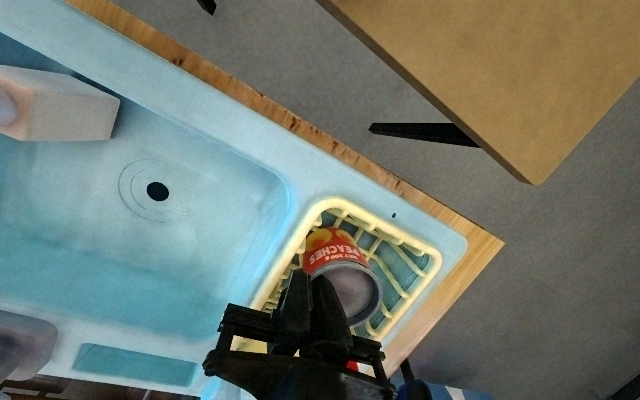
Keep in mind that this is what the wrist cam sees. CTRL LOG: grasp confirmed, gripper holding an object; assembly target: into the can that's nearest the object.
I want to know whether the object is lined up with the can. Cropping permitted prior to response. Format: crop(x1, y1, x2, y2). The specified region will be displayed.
crop(270, 210, 420, 360)
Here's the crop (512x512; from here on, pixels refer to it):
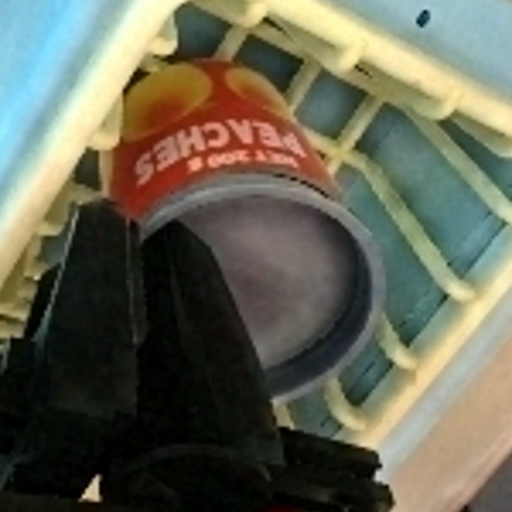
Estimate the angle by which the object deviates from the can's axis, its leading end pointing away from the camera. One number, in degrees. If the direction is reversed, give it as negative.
1
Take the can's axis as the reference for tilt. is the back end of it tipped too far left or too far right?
left
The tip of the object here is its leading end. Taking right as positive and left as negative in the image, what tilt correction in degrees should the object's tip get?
-4°
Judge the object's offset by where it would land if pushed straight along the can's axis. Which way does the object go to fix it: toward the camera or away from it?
Away from the camera, 3.0 mm.
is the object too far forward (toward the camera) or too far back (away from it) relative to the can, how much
too far forward, 3.0 mm
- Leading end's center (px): (237, 278)
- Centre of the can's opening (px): (239, 277)
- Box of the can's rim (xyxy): [115, 173, 357, 370]
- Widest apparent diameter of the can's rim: 248 px
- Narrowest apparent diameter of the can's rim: 189 px
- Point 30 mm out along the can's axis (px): (274, 386)
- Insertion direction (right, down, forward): [-0.15, -0.34, 0.93]
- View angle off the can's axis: 45 degrees
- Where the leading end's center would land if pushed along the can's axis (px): (234, 268)
